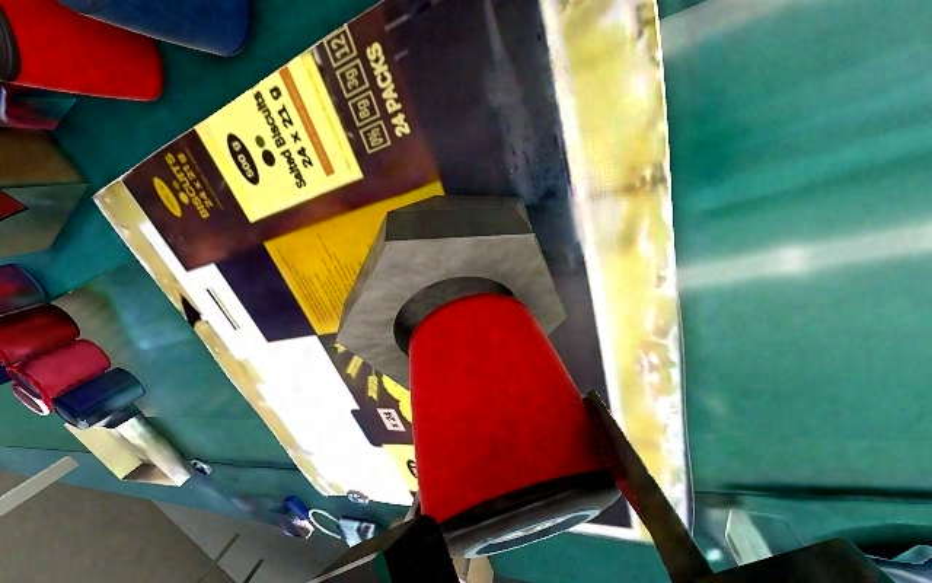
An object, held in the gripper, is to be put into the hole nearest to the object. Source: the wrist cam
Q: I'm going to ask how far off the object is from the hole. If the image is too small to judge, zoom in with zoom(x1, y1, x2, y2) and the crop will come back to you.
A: zoom(260, 123, 720, 583)
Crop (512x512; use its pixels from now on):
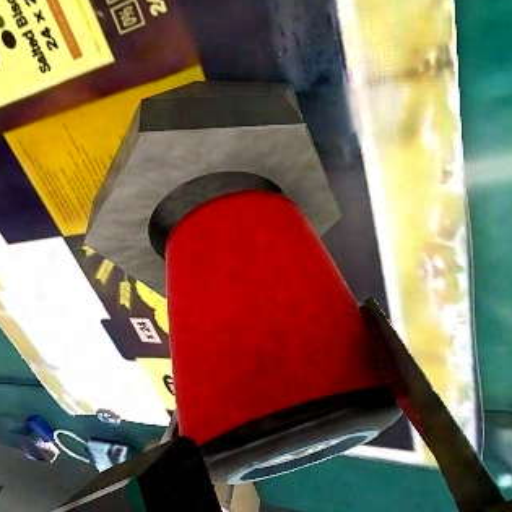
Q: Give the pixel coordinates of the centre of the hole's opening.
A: [222, 229]
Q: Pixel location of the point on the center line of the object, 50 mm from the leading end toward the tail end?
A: [266, 336]
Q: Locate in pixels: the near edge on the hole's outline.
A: [207, 173]
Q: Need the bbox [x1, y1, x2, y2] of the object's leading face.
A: [165, 188, 304, 282]
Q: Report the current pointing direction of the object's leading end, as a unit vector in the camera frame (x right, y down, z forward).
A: [-0.22, -0.65, 0.73]
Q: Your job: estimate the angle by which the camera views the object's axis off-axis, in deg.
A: 53°
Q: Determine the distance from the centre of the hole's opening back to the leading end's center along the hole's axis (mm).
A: 10.0 mm
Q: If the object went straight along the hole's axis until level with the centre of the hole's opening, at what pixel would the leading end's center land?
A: [233, 227]
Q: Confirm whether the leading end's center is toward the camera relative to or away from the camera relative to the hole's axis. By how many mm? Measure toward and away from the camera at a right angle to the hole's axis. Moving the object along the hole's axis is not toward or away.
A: away, 1.1 mm
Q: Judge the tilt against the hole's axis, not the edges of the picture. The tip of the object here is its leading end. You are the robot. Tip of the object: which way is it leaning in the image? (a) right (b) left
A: b
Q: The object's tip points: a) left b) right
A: a
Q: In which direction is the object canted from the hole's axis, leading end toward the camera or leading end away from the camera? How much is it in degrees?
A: toward, 2°
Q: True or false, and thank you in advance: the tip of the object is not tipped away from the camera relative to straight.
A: True
